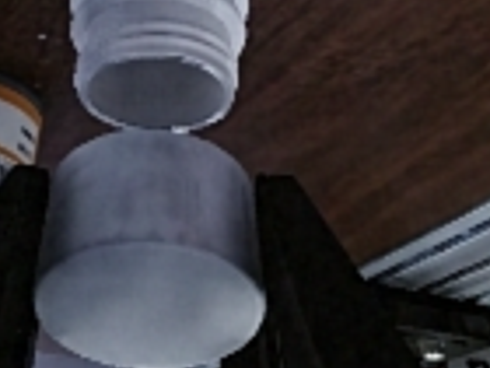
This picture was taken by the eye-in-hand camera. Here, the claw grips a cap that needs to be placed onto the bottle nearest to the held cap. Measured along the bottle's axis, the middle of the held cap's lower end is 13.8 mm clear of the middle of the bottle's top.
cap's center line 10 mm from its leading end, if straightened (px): (149, 278)
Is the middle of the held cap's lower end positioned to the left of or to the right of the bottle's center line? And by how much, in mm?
0.1 mm left
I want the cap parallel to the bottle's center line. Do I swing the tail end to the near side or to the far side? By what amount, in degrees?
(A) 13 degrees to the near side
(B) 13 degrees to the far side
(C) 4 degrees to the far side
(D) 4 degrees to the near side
B
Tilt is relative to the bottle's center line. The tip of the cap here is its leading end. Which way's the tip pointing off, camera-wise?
Away from the camera.
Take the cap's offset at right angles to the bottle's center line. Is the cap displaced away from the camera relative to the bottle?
Yes
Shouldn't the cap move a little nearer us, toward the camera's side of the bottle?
Yes
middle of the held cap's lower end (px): (151, 197)
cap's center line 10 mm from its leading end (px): (149, 270)
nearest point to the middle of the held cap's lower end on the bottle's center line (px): (152, 189)
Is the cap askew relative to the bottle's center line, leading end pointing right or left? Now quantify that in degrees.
0 degrees
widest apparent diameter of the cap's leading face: 203 px
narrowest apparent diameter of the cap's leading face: 131 px
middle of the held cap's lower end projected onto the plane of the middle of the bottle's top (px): (154, 106)
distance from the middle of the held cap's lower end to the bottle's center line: 3.0 mm
